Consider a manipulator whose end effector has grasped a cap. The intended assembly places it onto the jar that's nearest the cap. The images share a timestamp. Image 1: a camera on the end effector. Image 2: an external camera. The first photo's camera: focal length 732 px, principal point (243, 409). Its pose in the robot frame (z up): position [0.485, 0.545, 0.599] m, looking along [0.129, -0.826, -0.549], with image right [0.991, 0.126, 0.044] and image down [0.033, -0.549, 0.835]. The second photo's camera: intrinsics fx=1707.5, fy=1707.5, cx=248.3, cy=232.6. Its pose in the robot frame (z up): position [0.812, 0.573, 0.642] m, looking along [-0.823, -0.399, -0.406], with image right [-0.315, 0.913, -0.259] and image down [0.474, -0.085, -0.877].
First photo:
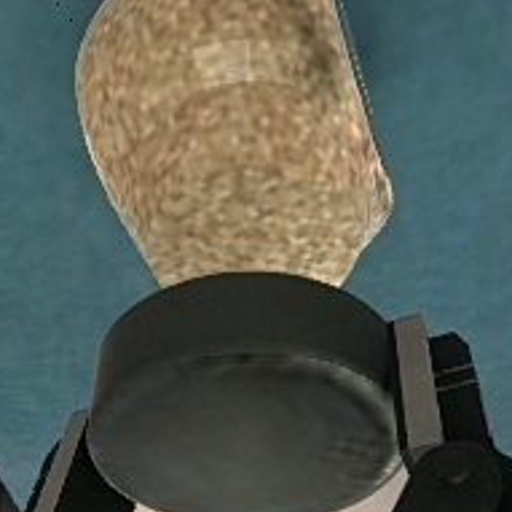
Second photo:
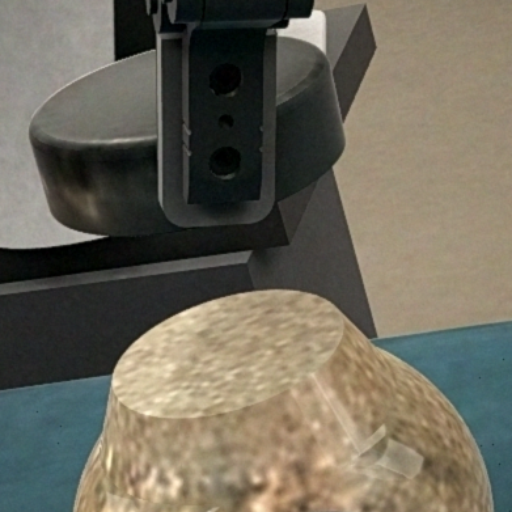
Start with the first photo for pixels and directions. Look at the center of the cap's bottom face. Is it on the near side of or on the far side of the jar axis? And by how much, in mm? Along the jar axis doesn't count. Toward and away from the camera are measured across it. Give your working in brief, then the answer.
The first photo: leading end at (249, 381), jar at (253, 252)
The second photo: leading end at (196, 169), jar at (227, 350)
Let g be the gap along the axis, d the offset away from the first photo's camera, and s the offset to the right in the first photo
s ≈ -2.9 mm
In the first photo it looks 27.1 mm out along the axis: 0.7 g + 0.71 d + 0.01 s = 27.1
In the second photo it looks 5.3 mm across the axis (right is positive): -0.95 d - 0.3 s = 5.3
Solving: g = 43.5 mm, d = -4.7 mm
So: 4.7 mm to the near side

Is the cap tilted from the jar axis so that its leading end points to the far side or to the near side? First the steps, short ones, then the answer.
If it were straight, the cap would be seen about 55° from end-on
It's seen about 52° from end-on
Its rear end leans 55 - 52 = 3° to the near side, so its leading end points to the far side
So: Far side

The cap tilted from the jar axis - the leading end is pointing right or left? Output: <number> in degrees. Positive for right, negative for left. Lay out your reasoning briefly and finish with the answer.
Leading end at (249, 381)
10 mm back along its center line: (250, 419)
If it were straight, that would be at (251, 420)
The difference has a component of 1.5 px left
At about 4.78 px/mm, that's 1.5 / 4.78 = 0.3 mm
Its rear end leans asin(0.3 / 10) = 2° that way, so its leading end points right
So: 2
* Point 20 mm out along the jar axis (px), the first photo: (257, 312)
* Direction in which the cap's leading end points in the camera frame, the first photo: [-0.01, -0.81, 0.58]
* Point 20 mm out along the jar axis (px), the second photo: (203, 273)
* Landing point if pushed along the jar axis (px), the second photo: (248, 340)
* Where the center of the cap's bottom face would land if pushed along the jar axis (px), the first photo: (240, 239)

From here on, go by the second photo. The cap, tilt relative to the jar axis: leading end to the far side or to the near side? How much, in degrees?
1° to the near side
